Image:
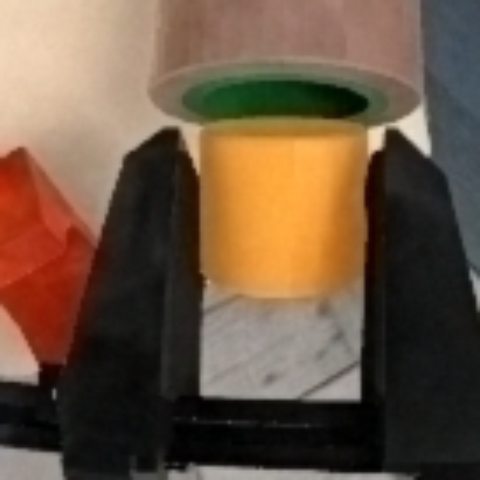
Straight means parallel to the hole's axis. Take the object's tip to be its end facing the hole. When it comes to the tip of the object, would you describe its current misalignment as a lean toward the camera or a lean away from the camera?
Toward

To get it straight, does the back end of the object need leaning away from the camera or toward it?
Toward the camera

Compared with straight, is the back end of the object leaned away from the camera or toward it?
Away from the camera

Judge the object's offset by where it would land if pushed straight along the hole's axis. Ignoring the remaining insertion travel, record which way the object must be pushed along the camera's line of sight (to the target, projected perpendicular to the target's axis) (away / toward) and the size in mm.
Away, 4.8 mm
